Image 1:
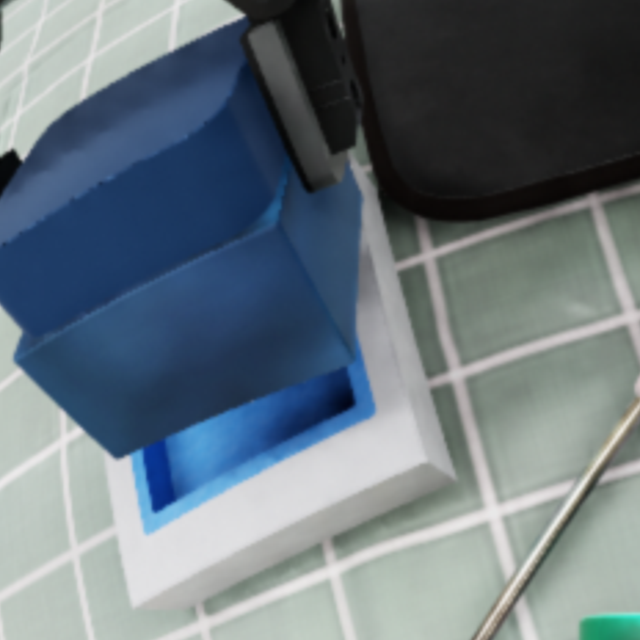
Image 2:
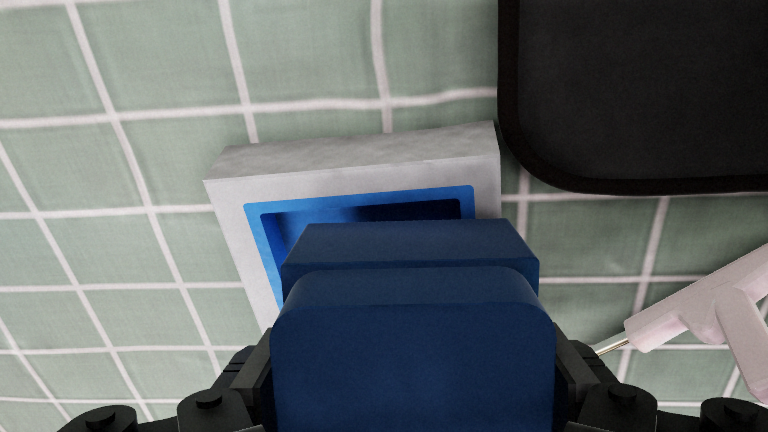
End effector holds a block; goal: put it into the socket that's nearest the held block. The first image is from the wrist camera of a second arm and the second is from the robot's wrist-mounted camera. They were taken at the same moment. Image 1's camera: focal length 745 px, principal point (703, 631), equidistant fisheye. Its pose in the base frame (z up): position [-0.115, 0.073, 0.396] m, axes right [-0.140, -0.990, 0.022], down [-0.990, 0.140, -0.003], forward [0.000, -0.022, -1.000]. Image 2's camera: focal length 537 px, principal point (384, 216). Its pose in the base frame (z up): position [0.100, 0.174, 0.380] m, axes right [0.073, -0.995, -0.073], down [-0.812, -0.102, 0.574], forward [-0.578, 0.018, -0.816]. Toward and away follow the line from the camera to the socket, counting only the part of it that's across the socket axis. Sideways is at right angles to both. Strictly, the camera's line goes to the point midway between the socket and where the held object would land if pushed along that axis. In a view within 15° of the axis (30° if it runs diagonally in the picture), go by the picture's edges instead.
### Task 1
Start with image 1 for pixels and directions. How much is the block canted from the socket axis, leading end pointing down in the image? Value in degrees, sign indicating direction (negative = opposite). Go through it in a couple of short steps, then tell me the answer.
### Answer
Leading end at (239, 314)
50 mm back along its center line: (136, 154)
If it were straight, that would be at (109, 220)
The difference has a component of 73.5 px up in the image
At about 5.37 px/mm, that's 73.5 / 5.37 = 13.7 mm
Its back end leans asin(13.7 / 50) = 16° that way, so its leading end points down in the image
Final answer: +16
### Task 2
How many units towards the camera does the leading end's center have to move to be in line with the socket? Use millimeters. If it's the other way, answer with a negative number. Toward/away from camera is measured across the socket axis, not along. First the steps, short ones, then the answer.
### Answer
Image 1: leading end at (239, 314), socket at (225, 351)
Image 2: leading end at (409, 314), socket at (372, 282)
Let g be the gap along the axis, d the offset away from image 1's camera, and s the offset downward in image 1
s ≈ -9.4 mm
In image 1 it looks 2.1 mm out along the axis: 0.66 g + 0.75 d + 0.03 s = 2.1
In image 2 it looks 8.6 mm out along the axis: 0.68 g - 0.46 d + 0.57 s = 8.6
Solving: g = 14.2 mm, d = -9.3 mm
Final answer: -9.3
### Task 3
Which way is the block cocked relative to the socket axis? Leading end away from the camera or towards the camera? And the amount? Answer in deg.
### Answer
towards, 13°
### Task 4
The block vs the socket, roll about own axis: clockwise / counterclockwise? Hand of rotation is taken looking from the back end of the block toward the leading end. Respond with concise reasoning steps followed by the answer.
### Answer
Across its leading end, its midline runs from (136, 362) to (359, 268)
Matched to the socket, that would run from (134, 369) to (359, 260)
So it's rolled about 5° clockwise
Final answer: clockwise
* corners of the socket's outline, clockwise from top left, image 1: (126, 312), (311, 201), (356, 405), (153, 515)
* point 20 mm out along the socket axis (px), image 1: (181, 324)
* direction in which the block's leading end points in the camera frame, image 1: [0.02, 0.35, 0.94]
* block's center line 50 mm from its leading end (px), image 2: (412, 405)
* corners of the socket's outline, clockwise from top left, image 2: (258, 213), (459, 198), (470, 341), (303, 348)
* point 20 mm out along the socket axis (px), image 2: (366, 325)
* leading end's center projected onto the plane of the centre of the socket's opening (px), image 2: (410, 284)
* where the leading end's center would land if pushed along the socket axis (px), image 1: (268, 334)
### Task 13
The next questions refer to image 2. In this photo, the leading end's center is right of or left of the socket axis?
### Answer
right
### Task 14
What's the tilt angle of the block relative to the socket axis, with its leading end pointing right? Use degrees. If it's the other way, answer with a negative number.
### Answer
-1
